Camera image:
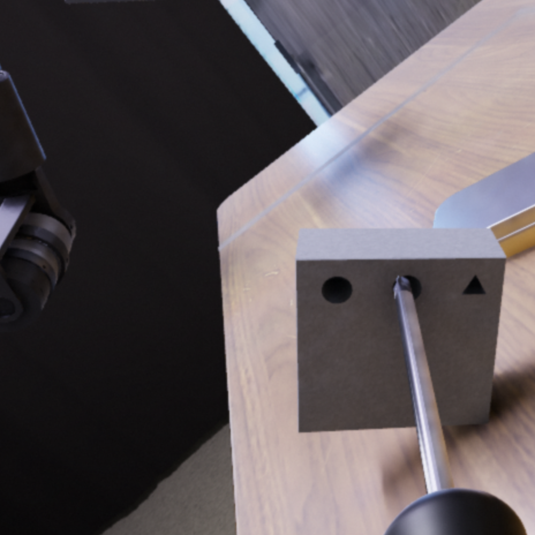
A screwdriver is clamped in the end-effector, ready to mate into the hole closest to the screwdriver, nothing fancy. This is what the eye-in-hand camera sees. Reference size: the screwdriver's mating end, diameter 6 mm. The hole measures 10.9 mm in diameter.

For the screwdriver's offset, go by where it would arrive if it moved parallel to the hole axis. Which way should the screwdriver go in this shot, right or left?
It should go right.
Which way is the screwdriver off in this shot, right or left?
It's off to the left.
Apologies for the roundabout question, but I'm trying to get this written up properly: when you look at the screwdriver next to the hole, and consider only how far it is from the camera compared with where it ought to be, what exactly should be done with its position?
Move it farther from the camera
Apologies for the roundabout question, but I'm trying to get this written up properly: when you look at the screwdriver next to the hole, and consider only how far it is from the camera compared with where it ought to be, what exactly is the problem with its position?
It's too close to the camera
